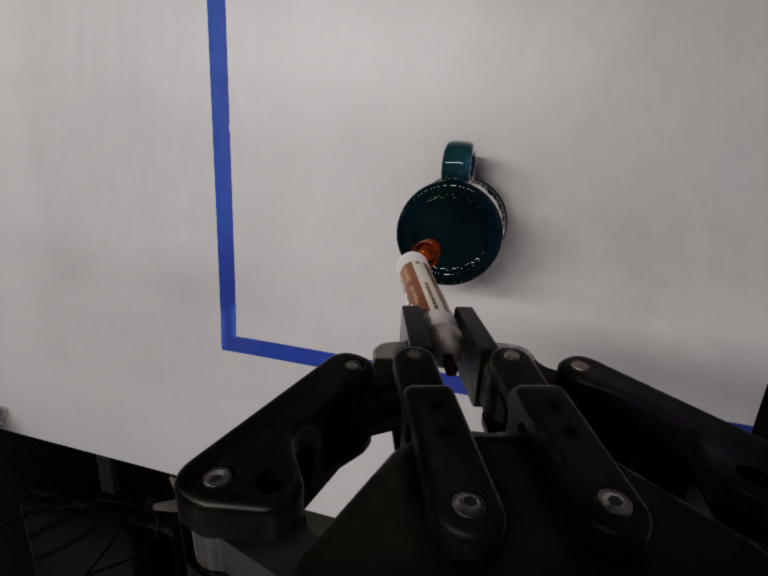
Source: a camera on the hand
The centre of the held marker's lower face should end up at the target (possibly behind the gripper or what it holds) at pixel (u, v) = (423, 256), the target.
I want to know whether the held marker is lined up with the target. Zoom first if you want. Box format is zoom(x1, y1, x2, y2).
zoom(360, 200, 460, 300)
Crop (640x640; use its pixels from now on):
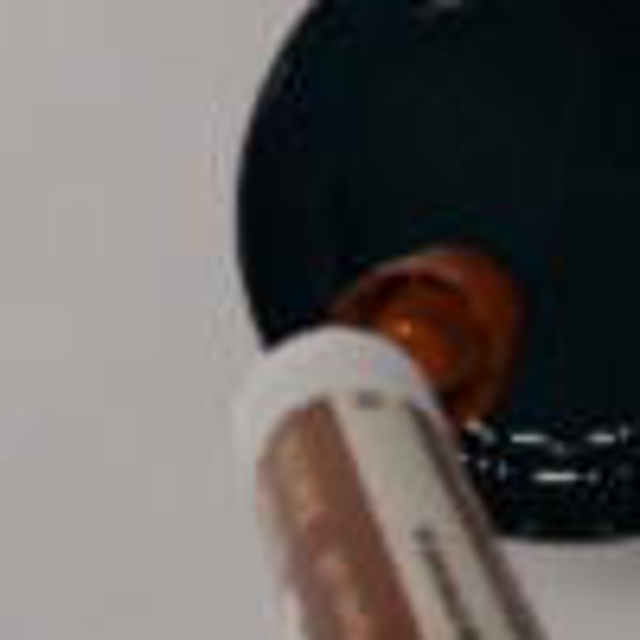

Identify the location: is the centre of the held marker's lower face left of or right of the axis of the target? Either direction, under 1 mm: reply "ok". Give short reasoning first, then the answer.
Leading end at (333, 422), target at (404, 364)
Gap along the axis ≈ 26.7 mm
Pushed straight on, it lands at (386, 366)
Its miss has a component of 18.3 px left
Scale that way ≈ 10.01 px/mm
Offset = 18.3 / 10.01 = 1.8 mm
So: left

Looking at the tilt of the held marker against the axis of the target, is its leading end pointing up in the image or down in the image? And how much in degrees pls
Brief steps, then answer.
Leading end at (333, 422)
30 mm back along its center line: (377, 539)
If it were straight, that would be at (258, 501)
The difference has a component of 35.7 px down in the image
At about 12.17 px/mm, that's 35.7 / 12.17 = 2.9 mm
Its tail end leans asin(2.9 / 30) = 6° that way, so its leading end points up in the image
So: up, 6°

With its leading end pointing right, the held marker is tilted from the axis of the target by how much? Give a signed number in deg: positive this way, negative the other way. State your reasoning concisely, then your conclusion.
Leading end at (333, 422)
30 mm back along its center line: (377, 539)
If it were straight, that would be at (258, 501)
The difference has a component of 115.4 px right
At about 12.35 px/mm, that's 115.4 / 12.35 = 9.3 mm
Its tail end leans asin(9.3 / 30) = 18° that way, so its leading end points left
So: -18
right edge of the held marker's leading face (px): (432, 418)
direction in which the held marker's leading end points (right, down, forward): [-0.06, -0.36, 0.93]
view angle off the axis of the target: 15°
